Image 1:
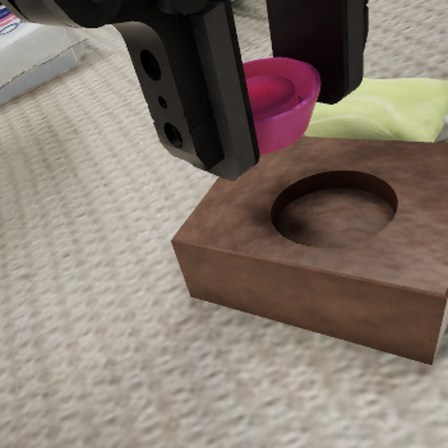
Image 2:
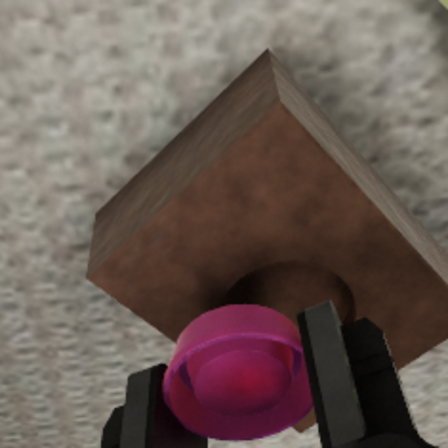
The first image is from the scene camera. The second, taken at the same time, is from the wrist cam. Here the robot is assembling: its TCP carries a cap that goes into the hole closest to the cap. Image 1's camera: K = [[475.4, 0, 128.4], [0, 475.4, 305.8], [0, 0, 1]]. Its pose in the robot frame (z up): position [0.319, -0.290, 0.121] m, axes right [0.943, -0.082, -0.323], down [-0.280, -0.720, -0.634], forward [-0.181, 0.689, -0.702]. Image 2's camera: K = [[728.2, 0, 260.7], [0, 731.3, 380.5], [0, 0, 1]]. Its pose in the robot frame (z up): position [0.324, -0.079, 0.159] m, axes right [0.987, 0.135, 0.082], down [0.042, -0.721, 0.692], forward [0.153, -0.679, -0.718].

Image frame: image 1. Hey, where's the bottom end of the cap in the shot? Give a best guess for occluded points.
(259, 127)
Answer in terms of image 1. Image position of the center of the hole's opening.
(331, 206)
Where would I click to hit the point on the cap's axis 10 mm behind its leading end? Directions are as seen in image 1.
(255, 91)
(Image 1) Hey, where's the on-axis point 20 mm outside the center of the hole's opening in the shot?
(329, 144)
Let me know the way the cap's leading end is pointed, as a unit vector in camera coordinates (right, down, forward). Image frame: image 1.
[0.29, 0.60, 0.75]
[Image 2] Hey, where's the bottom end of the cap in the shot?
(238, 351)
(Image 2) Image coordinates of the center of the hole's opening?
(287, 319)
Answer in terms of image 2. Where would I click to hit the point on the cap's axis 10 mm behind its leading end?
(243, 389)
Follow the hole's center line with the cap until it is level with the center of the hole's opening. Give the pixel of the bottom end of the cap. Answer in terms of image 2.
(232, 277)
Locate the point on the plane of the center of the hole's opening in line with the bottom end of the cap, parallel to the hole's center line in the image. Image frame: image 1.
(269, 200)
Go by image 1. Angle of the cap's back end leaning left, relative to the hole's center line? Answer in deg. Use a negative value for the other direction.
-3
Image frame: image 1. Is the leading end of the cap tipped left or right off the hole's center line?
Left
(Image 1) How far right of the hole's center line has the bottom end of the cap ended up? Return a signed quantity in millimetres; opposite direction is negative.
-16.4
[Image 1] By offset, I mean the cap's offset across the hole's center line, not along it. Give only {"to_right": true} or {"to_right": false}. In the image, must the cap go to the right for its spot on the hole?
{"to_right": true}
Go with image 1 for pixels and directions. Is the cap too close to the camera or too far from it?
Too far
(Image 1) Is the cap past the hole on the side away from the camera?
Yes
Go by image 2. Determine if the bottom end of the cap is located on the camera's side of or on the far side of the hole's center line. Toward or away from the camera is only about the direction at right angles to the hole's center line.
Camera's side
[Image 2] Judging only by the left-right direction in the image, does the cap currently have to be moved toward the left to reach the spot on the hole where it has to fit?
No
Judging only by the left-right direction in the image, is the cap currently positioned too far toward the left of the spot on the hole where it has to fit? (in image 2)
Yes
